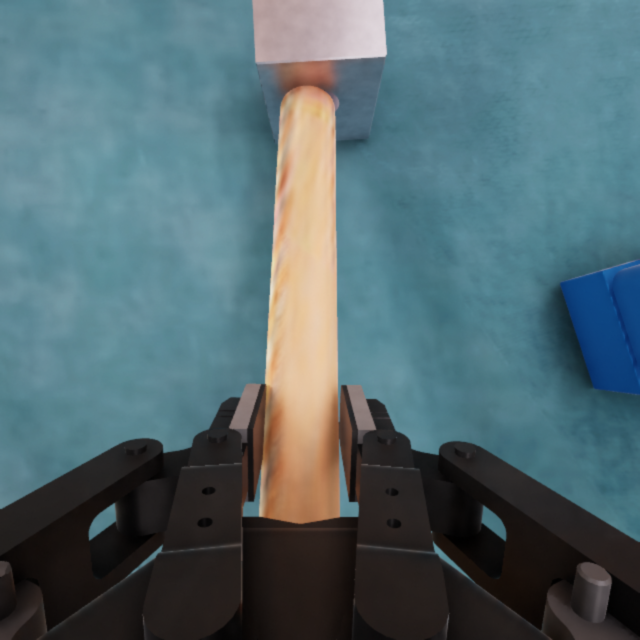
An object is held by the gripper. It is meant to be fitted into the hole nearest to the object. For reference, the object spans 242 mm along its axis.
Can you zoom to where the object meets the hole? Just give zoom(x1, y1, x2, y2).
zoom(180, 30, 450, 300)
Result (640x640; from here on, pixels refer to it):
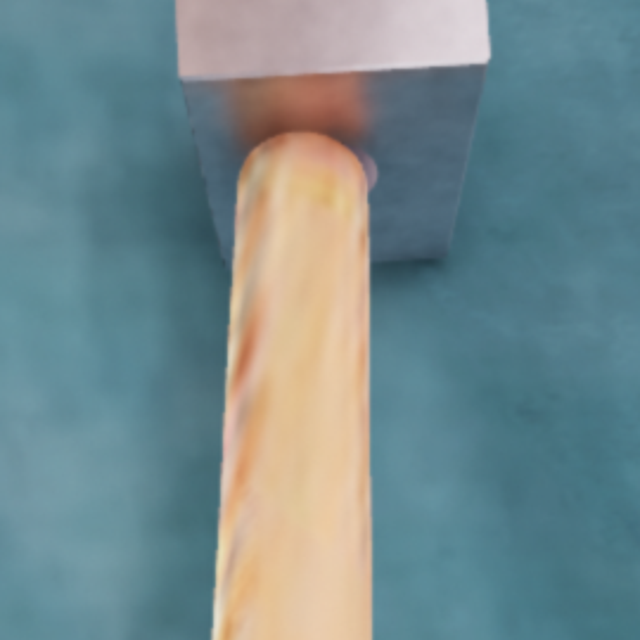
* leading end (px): (302, 184)
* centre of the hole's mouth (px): (310, 178)
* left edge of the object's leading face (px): (238, 185)
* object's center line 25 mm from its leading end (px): (301, 278)
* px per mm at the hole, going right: 4.8
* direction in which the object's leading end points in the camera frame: [0.00, -0.92, 0.40]
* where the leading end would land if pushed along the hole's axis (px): (301, 163)
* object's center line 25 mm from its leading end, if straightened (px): (309, 304)
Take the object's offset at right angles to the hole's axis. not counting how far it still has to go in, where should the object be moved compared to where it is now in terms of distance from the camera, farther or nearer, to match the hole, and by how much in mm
farther, 5.7 mm
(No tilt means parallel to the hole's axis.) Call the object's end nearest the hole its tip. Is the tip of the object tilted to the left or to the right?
The tip is tilted to the right.
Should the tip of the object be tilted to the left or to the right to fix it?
The tip should be tilted to the left.
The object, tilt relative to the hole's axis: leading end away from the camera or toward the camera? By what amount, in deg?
20° away
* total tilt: 20°
